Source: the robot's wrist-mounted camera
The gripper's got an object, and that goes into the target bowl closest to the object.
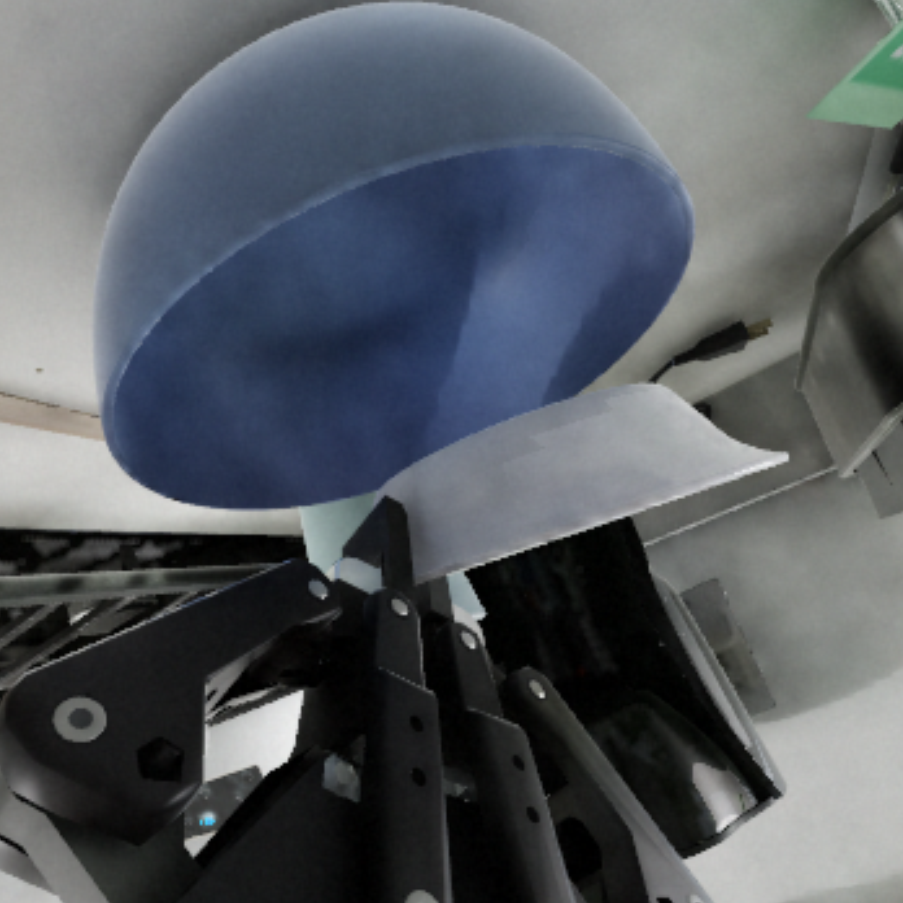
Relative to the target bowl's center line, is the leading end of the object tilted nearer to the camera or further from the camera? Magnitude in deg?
7° nearer

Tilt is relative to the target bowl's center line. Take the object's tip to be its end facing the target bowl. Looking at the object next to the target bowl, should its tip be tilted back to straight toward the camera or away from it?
Its tip should be tilted back away from the camera.

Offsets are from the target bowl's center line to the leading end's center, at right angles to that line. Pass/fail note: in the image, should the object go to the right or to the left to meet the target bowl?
To the left

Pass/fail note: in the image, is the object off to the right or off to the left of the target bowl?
Off to the right

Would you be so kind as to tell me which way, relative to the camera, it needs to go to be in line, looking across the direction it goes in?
Toward the camera

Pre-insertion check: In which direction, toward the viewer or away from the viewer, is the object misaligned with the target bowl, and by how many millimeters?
Away from the viewer, 22.7 mm
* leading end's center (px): (511, 447)
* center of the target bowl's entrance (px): (406, 391)
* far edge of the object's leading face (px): (513, 467)
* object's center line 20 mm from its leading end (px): (533, 505)
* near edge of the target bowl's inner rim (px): (295, 207)
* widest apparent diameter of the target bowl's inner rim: 612 px
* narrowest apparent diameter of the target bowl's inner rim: 295 px
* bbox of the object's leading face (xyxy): [376, 378, 660, 498]
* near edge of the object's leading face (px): (509, 413)
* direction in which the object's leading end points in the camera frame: [-0.32, -0.94, 0.10]
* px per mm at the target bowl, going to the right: 3.3

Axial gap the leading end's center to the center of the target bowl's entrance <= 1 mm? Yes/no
no
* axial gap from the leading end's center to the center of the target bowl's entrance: 22.5 mm
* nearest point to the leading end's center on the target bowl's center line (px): (432, 457)
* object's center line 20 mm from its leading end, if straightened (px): (536, 502)
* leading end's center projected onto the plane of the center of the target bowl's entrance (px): (485, 387)
